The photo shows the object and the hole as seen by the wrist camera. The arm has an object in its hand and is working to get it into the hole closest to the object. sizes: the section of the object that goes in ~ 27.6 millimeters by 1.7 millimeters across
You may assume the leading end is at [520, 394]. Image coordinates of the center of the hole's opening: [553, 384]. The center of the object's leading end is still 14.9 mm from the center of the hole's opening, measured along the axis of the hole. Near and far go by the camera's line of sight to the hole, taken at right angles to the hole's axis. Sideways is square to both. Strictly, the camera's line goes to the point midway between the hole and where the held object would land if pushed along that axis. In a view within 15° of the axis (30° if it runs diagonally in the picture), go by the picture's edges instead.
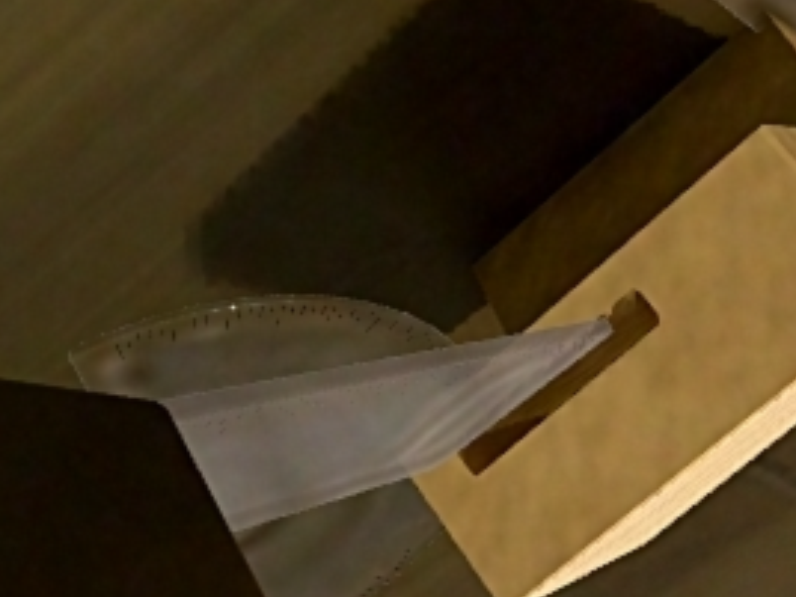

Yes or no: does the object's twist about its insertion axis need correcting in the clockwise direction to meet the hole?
No
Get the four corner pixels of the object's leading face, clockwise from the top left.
[430, 453], [605, 318], [614, 331], [439, 467]
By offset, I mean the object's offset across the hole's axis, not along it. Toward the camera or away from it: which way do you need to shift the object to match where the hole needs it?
Away
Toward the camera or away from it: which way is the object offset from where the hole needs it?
Toward
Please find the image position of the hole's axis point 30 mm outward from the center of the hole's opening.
[447, 411]
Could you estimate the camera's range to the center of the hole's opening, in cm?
22.0 cm
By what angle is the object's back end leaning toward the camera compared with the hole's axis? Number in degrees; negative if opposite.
-1
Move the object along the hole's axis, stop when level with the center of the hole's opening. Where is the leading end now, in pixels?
[568, 381]
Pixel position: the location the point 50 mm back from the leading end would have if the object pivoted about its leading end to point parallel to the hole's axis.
[300, 452]
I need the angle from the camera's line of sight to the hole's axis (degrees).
22°
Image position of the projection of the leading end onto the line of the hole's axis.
[504, 397]
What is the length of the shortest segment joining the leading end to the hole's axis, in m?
0.0019 m
